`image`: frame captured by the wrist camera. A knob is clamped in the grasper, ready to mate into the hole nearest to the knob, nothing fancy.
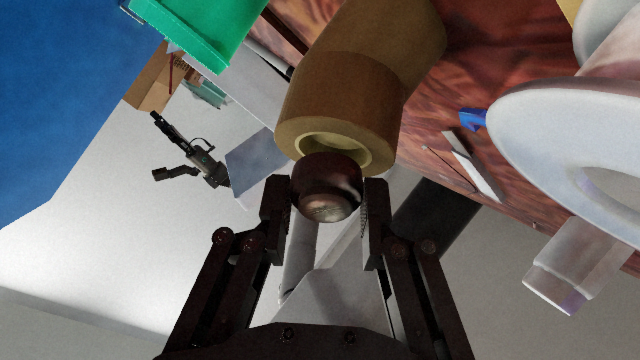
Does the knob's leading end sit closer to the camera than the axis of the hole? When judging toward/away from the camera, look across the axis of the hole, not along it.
yes

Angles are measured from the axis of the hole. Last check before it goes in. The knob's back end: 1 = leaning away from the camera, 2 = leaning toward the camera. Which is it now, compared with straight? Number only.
2

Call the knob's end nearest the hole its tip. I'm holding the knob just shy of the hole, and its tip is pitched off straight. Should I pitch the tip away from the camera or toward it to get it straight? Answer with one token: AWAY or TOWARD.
TOWARD

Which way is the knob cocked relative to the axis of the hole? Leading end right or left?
left

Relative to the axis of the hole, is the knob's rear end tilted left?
no

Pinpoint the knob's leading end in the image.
(327, 174)

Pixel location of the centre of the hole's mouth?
(332, 152)

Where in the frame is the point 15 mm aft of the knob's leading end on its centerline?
(325, 205)

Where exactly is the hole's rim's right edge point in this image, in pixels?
(367, 160)

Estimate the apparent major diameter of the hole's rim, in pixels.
71 px

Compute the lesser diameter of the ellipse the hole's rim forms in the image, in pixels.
31 px

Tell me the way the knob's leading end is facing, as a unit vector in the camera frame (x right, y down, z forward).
[0.06, -0.81, 0.59]

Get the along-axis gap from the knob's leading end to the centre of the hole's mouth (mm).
12.5 mm

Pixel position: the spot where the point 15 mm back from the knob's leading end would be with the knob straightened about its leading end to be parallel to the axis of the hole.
(318, 208)

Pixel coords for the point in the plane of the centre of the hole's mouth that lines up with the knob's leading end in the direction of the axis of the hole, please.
(333, 148)

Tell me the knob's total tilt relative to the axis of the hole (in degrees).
18.1°
